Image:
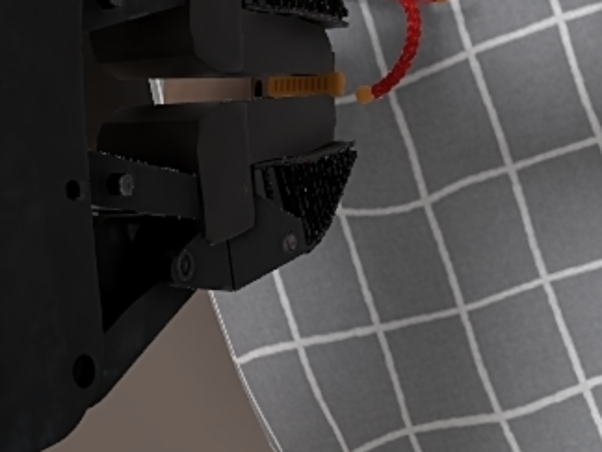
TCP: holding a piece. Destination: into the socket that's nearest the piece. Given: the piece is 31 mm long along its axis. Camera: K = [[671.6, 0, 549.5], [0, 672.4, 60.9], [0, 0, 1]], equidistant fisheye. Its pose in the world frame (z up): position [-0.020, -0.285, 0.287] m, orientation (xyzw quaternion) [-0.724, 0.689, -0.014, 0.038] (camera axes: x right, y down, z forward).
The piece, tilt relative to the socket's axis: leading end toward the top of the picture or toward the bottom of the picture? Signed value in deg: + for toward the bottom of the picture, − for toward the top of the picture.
0
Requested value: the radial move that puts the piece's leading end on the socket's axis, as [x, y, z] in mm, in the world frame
[-2.3, -0.2, -0.3]
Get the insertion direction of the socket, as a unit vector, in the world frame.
[-0.07, 1.00, 0.00]
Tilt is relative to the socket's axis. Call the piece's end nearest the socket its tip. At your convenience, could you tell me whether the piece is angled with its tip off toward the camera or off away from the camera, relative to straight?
Away
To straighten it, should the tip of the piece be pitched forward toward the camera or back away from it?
The tip should be pitched forward toward the camera.
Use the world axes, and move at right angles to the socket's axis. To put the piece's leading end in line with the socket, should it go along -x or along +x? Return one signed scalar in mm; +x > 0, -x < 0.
-2.3
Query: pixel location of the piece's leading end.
[270, 85]
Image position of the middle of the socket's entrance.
[258, 93]
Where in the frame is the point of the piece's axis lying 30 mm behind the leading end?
[341, 84]
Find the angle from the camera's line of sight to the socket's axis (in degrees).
63°
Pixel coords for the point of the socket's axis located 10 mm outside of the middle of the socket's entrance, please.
[286, 92]
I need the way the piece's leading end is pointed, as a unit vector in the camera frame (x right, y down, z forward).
[-0.93, 0.04, 0.36]
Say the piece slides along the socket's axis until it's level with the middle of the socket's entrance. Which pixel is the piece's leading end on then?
[258, 85]
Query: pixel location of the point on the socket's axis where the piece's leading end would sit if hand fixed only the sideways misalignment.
[270, 93]
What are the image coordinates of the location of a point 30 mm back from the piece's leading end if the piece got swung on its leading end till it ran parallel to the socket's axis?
[357, 84]
